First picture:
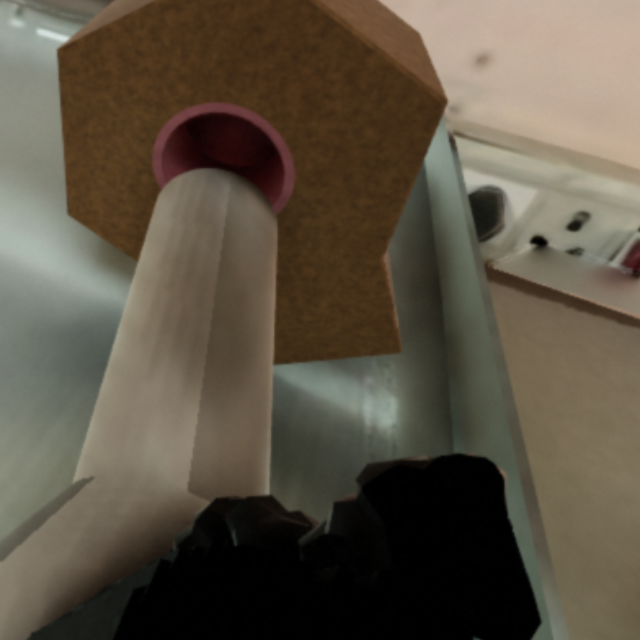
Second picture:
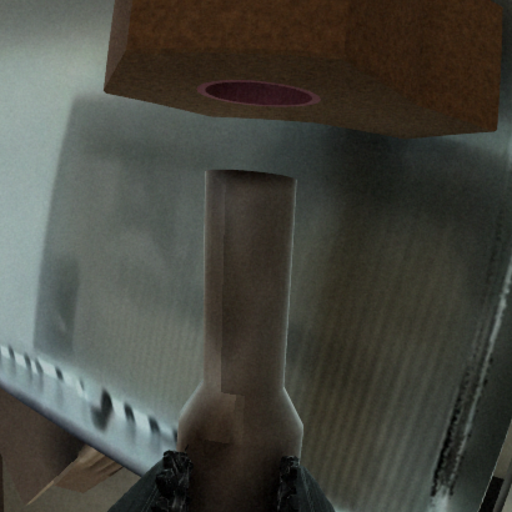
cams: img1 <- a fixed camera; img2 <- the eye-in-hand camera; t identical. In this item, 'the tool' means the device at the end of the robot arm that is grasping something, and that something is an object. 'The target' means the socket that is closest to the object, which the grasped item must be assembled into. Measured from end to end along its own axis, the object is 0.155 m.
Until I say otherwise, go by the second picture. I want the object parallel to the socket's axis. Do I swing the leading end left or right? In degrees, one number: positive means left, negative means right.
0
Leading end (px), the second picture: x=251, y=173
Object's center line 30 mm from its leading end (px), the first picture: x=169, y=416
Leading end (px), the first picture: x=215, y=222

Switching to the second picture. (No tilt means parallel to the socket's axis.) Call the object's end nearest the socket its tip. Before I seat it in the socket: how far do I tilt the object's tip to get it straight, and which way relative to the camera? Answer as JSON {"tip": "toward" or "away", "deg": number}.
{"tip": "toward", "deg": 3}

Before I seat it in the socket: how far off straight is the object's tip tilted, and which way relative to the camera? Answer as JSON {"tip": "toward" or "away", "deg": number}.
{"tip": "away", "deg": 3}
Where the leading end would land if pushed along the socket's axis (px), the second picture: x=258, y=92
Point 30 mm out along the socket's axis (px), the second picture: x=244, y=251
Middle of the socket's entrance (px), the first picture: x=222, y=170
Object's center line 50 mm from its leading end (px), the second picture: x=229, y=436
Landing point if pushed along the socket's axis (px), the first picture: x=231, y=163

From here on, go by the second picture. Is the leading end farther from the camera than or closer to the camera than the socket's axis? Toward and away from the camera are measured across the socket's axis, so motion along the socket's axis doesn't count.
Closer

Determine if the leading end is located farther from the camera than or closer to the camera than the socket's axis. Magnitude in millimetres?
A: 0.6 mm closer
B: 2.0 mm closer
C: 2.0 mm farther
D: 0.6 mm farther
B
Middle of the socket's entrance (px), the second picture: x=258, y=94
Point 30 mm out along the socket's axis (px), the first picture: x=181, y=306

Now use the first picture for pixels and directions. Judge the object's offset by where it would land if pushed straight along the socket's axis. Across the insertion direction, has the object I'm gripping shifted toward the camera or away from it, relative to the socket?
It has shifted toward the camera.

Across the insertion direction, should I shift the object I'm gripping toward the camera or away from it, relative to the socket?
I should shift it away from the camera.

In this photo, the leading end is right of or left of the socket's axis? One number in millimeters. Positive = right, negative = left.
1.1
